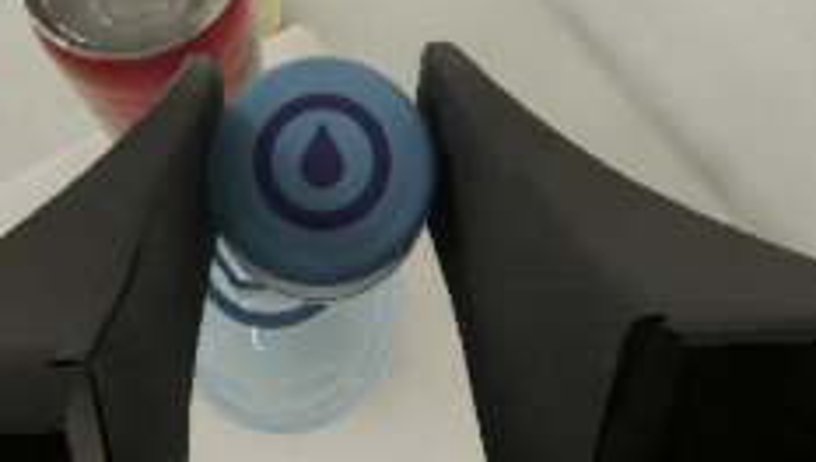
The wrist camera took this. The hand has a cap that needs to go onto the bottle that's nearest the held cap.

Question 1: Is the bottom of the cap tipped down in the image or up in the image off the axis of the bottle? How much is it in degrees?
up, 1°
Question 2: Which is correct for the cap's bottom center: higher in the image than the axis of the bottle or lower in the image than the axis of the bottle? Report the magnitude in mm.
lower, 2 mm
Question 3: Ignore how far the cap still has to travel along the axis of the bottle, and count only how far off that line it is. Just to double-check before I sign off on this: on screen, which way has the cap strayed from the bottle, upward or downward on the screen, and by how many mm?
Downward, 2 mm
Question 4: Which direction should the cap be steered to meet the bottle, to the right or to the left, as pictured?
It should be steered to the left.
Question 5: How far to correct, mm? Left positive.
9 mm
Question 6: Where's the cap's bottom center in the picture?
(321, 185)
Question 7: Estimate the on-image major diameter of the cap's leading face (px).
218 px
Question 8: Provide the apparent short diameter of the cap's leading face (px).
212 px
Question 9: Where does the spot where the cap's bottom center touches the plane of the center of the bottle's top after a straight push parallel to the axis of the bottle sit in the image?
(319, 232)
